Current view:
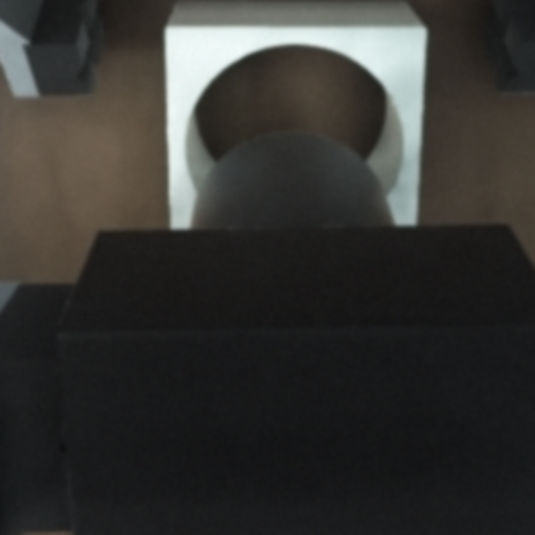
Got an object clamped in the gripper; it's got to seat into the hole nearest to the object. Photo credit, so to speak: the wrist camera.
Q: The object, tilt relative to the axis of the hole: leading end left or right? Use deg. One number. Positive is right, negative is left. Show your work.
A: Leading end at (290, 223)
50 mm back along its center line: (305, 447)
If it were straight, that would be at (308, 455)
The difference has a component of 2.5 px left
At about 8.59 px/mm, that's 2.5 / 8.59 = 0.3 mm
Its back end leans asin(0.3 / 50) = 0° that way
Answer: 0
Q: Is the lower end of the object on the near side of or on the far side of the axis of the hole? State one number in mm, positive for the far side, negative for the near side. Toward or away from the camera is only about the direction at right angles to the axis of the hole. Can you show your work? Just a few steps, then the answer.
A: Leading end at (290, 223), hole at (294, 148)
Gap along the axis ≈ 7.6 mm
Pushed straight in, it lands at (289, 202)
Its miss has a component of 53.3 px to the far side
Scale that way ≈ 4.84 px/mm
Offset = 53.3 / 4.84 = 11.0 mm
Answer: 11.0
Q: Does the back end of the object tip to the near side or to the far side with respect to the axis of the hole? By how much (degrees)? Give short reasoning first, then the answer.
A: Leading end at (290, 223)
50 mm back along its center line: (305, 447)
If it were straight, that would be at (308, 455)
The difference has a component of 7.9 px to the near side
At about 7.19 px/mm, that's 7.9 / 7.19 = 1.1 mm
Its back end leans asin(1.1 / 50) = 1° that way, so its leading end points to the far side
Answer: near side, 1 deg
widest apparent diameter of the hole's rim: 217 px
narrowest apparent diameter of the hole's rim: 201 px
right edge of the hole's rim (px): (404, 139)
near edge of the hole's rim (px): (285, 44)
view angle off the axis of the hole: 26 deg
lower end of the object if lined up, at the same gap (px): (296, 167)
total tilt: 1 deg
